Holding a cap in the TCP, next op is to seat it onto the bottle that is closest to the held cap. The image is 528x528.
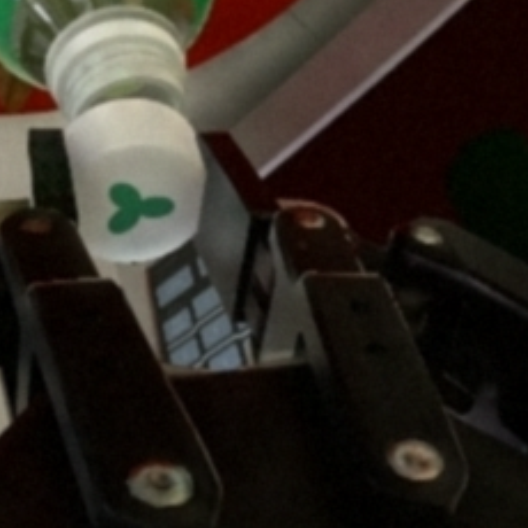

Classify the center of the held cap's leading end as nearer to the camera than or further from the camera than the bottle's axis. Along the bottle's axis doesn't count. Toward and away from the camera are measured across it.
further

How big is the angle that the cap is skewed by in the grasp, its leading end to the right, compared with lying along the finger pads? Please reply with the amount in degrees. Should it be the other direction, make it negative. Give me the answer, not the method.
0

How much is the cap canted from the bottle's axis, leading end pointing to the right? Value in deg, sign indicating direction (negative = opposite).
1

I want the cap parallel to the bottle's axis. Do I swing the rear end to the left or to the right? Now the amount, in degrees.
1° right

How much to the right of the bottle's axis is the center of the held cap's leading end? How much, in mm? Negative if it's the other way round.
-3.2

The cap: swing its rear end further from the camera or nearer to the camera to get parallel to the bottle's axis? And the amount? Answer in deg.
9° further

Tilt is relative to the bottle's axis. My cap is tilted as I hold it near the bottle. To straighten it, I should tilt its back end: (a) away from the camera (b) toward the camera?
a

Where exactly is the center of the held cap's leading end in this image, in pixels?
(125, 158)

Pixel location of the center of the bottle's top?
(131, 122)

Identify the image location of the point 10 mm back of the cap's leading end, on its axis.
(132, 187)

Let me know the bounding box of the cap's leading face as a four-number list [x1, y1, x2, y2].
[52, 95, 197, 214]

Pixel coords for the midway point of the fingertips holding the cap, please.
(129, 176)

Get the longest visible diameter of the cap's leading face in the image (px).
146

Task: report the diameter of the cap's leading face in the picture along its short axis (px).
116

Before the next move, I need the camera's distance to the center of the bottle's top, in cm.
18.3 cm

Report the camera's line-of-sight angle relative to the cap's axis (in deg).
37

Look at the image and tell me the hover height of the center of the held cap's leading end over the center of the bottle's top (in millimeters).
7.8

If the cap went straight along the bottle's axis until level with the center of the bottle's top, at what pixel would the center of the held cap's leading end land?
(119, 132)

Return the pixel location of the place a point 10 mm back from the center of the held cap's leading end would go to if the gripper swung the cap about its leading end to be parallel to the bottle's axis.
(134, 193)
